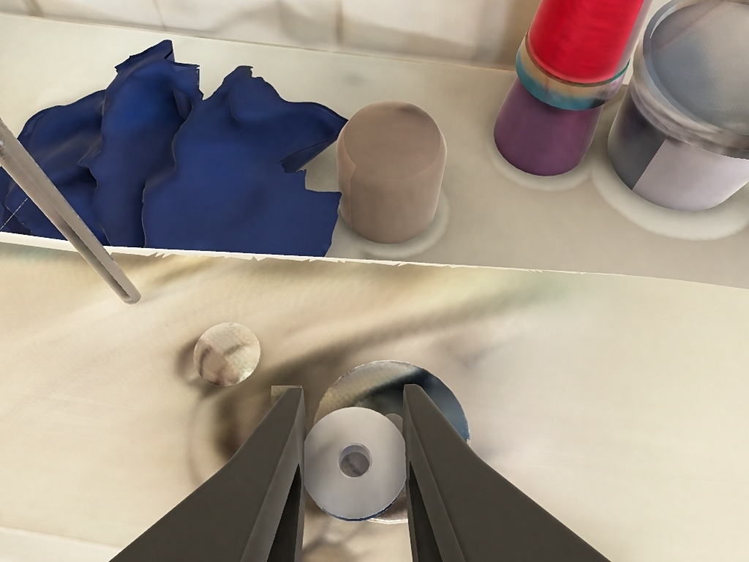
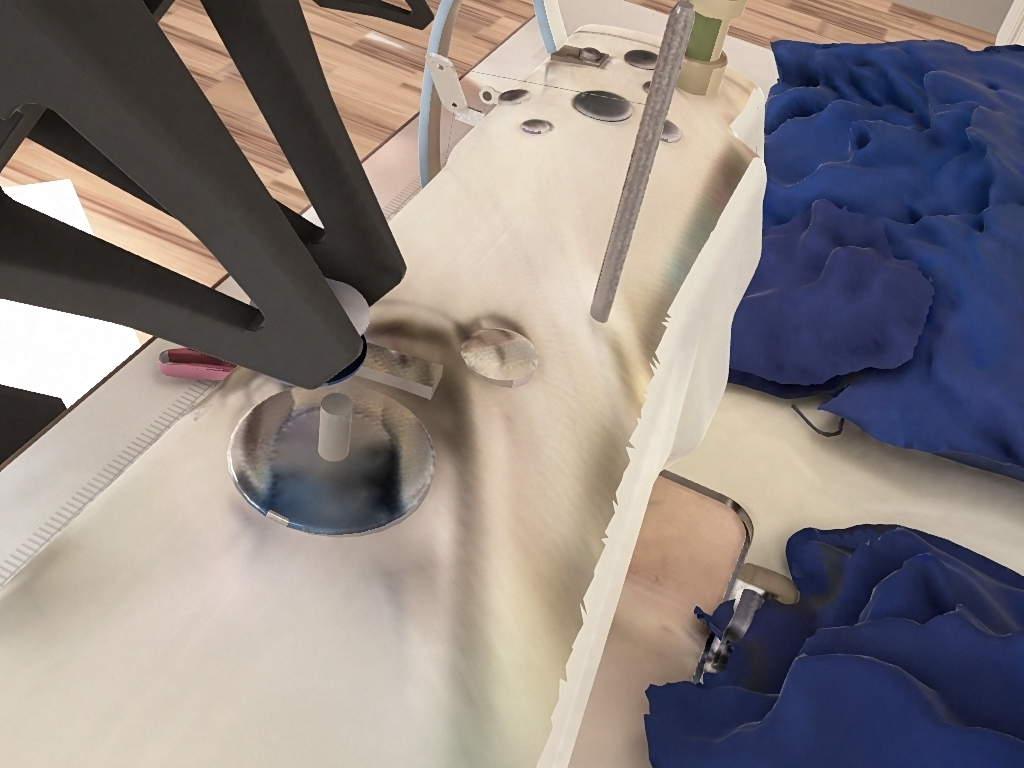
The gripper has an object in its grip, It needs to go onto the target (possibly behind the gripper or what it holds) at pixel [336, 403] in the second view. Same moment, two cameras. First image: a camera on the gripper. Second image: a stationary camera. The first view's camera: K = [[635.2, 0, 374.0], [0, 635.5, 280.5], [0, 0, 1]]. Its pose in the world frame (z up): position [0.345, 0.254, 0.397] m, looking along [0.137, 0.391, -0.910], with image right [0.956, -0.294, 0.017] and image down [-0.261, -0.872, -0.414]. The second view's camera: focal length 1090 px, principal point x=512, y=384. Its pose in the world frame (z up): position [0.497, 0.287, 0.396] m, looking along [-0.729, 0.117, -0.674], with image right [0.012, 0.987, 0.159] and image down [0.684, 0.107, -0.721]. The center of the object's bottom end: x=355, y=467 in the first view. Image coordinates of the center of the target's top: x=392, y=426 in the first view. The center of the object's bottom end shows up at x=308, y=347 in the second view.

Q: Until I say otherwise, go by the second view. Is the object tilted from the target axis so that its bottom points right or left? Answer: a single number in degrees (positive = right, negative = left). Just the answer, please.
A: 0
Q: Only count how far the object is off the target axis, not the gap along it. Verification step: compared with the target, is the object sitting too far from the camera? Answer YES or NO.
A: YES
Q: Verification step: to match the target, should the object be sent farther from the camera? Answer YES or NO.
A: NO
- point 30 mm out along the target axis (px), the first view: x=399, y=390
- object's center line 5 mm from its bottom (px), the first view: x=354, y=463
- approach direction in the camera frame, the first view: [-0.02, 0.41, 0.91]
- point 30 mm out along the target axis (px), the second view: x=346, y=269
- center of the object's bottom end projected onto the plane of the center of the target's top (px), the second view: x=307, y=361
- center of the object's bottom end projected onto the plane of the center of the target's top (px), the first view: x=355, y=469
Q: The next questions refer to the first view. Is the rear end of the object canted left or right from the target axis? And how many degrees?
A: 0 deg
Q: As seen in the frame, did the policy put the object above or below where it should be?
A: Below
